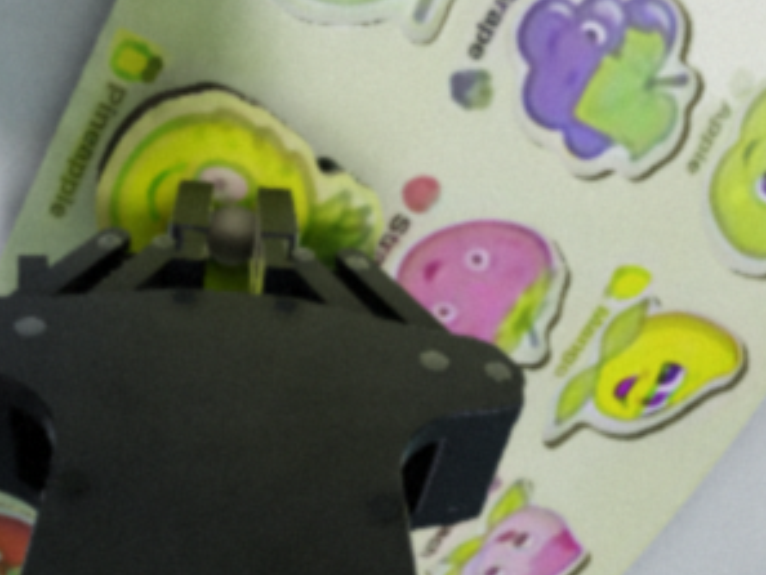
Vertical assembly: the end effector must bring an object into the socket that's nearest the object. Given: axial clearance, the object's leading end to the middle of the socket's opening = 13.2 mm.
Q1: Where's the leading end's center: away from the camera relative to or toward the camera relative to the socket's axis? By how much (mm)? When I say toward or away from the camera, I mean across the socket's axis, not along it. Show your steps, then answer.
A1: Leading end at [239, 218], socket at [228, 204]
Gap along the axis ≈ 13.2 mm
Pushed straight in, it lands at [238, 199]
Its miss has a component of 5.3 px toward the camera
Scale that way ≈ 3.96 px/mm
Offset = 5.3 / 3.96 = 1.3 mm
Final answer: toward, 1.3 mm
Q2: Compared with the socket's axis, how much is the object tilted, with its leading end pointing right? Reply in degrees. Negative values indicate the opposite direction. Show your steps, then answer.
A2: Leading end at [239, 218]
10 mm back along its center line: [239, 233]
If it were straight, that would be at [239, 235]
The difference has a component of 0.1 px left
At about 4.71 px/mm, that's 0.1 / 4.71 = 0.0 mm
Its tail end leans asin(0.0 / 10) = 0° that way
Final answer: 0
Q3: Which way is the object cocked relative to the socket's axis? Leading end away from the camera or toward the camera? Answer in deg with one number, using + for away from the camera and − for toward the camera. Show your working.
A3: Leading end at [239, 218]
10 mm back along its center line: [239, 233]
If it were straight, that would be at [239, 235]
The difference has a component of 1.8 px toward the camera
At about 4.39 px/mm, that's 1.8 / 4.39 = 0.4 mm
Its tail end leans asin(0.4 / 10) = 2° that way, so its leading end points away from the camera
Final answer: 2
